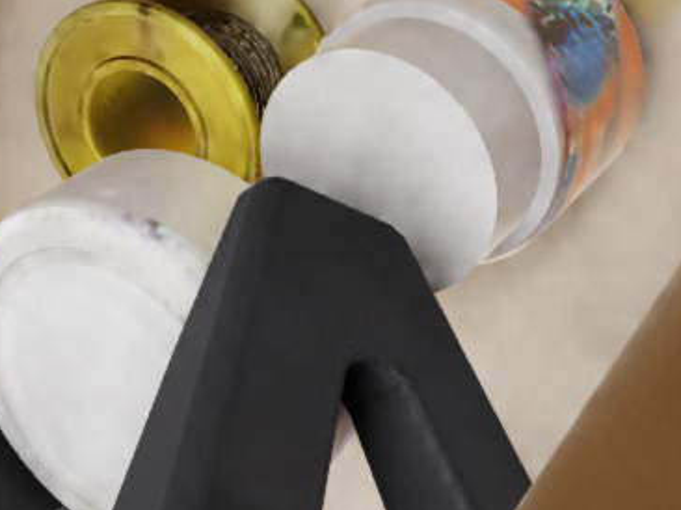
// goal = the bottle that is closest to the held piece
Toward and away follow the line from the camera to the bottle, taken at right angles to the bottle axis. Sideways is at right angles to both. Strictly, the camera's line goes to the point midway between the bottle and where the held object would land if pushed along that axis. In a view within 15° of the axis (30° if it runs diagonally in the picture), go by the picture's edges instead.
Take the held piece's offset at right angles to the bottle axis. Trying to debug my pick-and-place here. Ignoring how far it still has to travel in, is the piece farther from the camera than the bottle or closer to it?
Farther
